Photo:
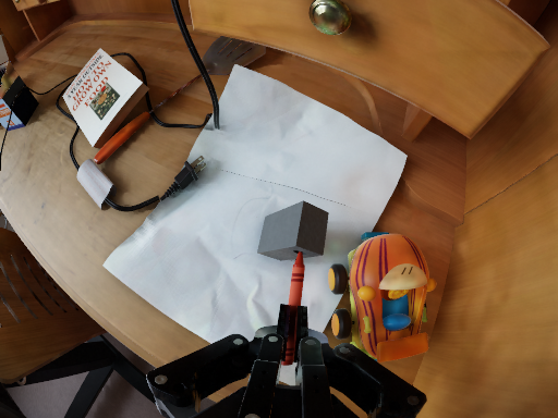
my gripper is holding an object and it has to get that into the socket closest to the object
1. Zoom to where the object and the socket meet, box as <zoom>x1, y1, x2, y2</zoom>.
<zoom>250, 220, 360, 330</zoom>
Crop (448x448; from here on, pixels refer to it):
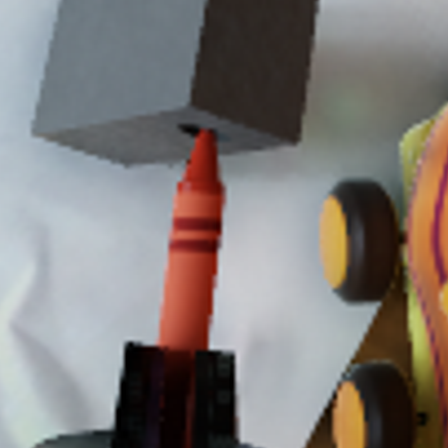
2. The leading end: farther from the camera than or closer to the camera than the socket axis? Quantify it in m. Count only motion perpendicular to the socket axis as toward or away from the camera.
Unclear from this view: somewhere between 0.0200 m closer and 0.0040 m closer. A closer look or another angle would help.
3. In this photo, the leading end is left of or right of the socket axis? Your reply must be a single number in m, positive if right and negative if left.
0.0003
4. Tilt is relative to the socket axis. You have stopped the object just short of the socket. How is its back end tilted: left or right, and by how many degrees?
Right, 4°
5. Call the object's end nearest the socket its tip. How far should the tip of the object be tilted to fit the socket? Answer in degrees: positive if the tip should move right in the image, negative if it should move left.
+4°
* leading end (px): (207, 130)
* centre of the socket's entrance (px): (205, 133)
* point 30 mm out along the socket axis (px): (177, 285)
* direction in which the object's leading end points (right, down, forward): [0.12, -0.93, 0.35]
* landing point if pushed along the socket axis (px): (208, 123)
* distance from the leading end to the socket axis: 0.0079 m
